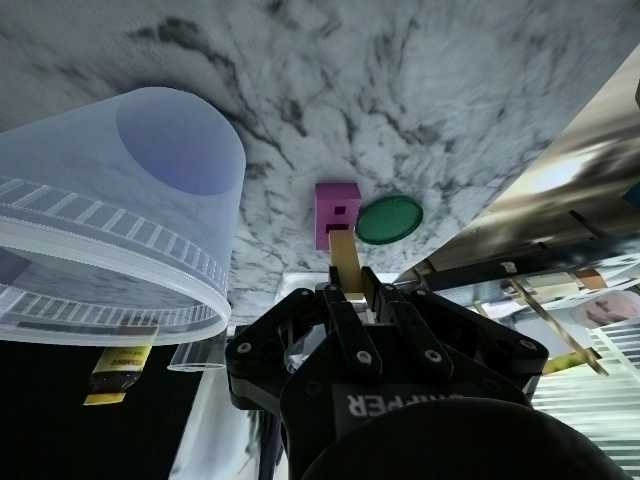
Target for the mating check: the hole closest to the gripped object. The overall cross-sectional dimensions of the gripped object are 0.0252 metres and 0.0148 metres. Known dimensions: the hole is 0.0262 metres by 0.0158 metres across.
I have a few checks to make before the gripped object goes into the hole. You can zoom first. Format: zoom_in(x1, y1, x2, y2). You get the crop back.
zoom_in(290, 200, 400, 310)
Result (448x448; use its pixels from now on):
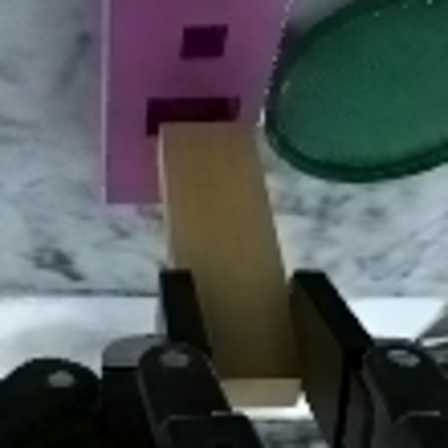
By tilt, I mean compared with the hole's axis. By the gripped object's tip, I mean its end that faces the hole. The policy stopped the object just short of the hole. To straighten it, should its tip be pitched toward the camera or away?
Its tip should be pitched toward the camera.
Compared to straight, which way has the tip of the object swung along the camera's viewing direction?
Away from the camera
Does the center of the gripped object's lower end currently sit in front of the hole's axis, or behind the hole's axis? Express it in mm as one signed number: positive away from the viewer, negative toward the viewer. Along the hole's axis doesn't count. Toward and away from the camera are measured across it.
1
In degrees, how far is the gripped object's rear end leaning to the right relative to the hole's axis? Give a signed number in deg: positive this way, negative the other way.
-1
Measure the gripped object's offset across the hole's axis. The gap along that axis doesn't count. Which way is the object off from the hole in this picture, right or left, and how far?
Right, 2 mm
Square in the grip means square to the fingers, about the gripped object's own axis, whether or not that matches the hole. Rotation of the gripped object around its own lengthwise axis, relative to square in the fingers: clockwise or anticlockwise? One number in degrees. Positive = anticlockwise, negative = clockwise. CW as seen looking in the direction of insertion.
1
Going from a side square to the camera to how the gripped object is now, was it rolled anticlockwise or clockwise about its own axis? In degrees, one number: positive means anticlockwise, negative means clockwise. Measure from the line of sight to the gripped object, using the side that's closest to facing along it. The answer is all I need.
-11
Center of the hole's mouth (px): (192, 116)
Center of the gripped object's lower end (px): (203, 139)
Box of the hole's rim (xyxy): [144, 96, 242, 136]
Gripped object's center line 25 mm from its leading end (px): (214, 211)
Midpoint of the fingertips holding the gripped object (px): (236, 312)
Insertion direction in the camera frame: [-0.07, -0.78, 0.62]
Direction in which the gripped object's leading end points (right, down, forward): [-0.04, -0.75, 0.66]
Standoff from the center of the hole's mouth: 8 mm
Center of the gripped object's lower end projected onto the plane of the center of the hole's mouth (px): (199, 117)
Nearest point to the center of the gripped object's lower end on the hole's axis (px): (196, 139)
